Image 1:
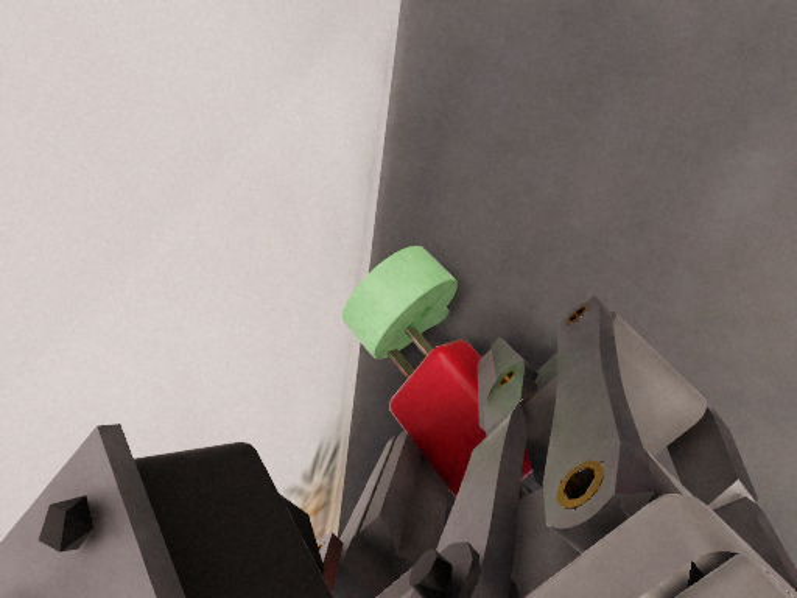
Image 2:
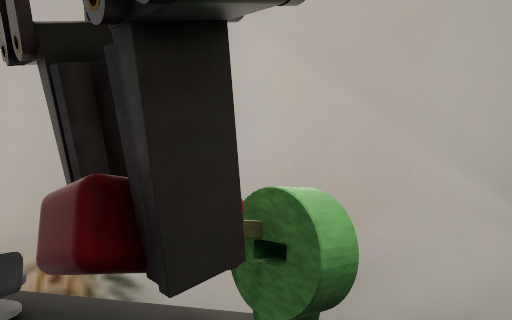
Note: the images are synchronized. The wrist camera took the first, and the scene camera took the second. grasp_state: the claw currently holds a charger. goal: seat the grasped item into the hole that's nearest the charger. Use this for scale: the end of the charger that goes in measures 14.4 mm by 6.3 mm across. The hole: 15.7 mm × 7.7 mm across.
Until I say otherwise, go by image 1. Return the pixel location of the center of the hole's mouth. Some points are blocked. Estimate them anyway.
x=417, y=320
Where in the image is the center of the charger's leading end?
x=400, y=339
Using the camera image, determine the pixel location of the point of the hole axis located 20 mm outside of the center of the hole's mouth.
x=452, y=357
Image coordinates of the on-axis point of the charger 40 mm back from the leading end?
x=470, y=422
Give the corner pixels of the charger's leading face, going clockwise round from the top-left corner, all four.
x=405, y=328, x=414, y=326, x=395, y=350, x=385, y=353
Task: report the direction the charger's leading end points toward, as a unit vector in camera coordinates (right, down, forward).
[-0.62, -0.69, 0.38]
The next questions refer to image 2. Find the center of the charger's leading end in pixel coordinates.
x=249, y=231
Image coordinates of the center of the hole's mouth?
x=269, y=252
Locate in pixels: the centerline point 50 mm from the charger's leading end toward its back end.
x=111, y=226
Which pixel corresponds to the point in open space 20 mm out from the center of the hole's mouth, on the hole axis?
x=222, y=258
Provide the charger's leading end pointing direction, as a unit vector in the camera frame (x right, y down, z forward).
[0.73, 0.14, 0.67]
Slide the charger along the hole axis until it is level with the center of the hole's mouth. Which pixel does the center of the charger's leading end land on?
x=253, y=230
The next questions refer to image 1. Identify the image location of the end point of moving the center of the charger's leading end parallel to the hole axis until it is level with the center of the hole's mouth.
x=397, y=336
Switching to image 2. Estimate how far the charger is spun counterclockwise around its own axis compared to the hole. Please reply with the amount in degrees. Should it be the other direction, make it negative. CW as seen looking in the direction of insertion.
+10
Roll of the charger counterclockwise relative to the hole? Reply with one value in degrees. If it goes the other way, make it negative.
+10
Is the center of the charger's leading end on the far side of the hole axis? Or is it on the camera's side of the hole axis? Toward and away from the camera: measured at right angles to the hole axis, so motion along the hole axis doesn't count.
Far side
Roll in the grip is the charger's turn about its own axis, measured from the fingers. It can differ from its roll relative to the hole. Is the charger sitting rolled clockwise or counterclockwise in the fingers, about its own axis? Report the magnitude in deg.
Counterclockwise, 15°
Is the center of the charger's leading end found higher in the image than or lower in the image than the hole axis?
Higher
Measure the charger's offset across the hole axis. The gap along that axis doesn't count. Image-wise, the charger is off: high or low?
High
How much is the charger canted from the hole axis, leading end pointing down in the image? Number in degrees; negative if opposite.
+4
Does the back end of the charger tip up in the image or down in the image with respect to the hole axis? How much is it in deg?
Up, 4°
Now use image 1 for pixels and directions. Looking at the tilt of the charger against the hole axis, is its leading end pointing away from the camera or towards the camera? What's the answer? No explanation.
Away
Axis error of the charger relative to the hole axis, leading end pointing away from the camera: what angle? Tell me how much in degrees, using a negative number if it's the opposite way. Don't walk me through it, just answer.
+4
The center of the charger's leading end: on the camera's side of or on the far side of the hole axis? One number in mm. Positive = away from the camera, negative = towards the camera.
-3.2
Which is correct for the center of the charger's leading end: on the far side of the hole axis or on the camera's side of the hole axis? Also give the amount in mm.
Camera's side, 3.2 mm
